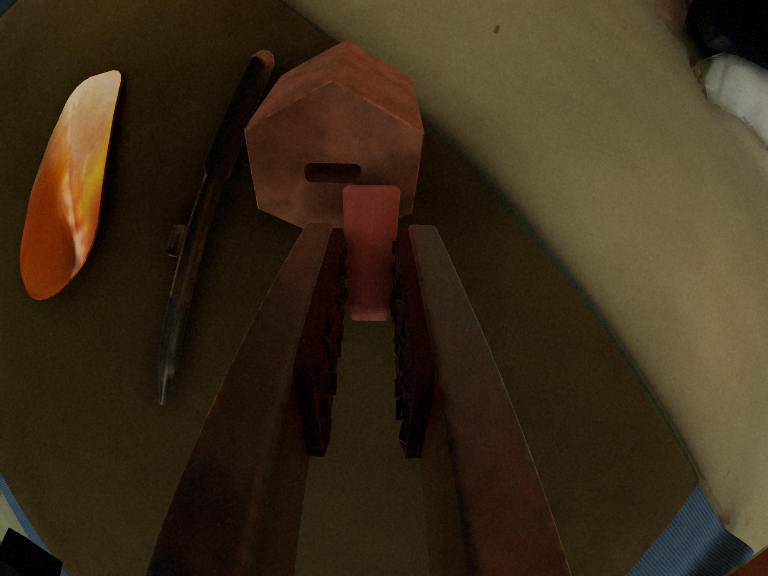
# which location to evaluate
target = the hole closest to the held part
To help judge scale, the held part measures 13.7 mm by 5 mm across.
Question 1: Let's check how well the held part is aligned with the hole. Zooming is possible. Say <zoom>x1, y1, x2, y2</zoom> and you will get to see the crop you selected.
<zoom>240, 100, 470, 330</zoom>
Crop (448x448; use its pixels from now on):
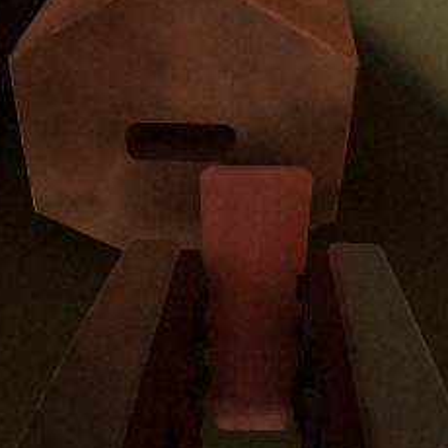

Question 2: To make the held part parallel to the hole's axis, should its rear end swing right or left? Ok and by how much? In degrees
Left, 1 degree

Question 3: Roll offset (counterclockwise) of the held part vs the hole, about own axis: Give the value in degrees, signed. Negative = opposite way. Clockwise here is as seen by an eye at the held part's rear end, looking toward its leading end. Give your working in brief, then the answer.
Across its leading end, its midline runs from [200, 175] to [311, 176]
Matched to the hole, that would run from [200, 173] to [311, 178]
So it's rolled about 2° counterclockwise
So: 2

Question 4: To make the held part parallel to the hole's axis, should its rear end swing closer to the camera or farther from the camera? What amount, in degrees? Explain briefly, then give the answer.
If it were straight, the held part would be seen about 36° from end-on
It's seen about 44° from end-on
Its rear end leans 44 - 36 = 8° farther from the camera, so its leading end points closer to the camera
So: Closer, 8 degrees

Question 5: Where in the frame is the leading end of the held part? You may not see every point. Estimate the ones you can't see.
[256, 175]

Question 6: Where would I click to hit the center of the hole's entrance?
[180, 142]

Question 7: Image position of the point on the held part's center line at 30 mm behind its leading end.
[252, 387]

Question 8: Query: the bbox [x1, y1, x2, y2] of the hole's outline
[125, 122, 236, 162]

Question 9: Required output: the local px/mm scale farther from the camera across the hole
6.2

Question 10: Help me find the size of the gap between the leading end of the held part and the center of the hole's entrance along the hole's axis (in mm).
7.8 mm

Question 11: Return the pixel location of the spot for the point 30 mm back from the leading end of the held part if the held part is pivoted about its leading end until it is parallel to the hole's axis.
[251, 362]

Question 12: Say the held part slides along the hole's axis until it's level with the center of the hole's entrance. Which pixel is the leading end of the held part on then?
[257, 141]
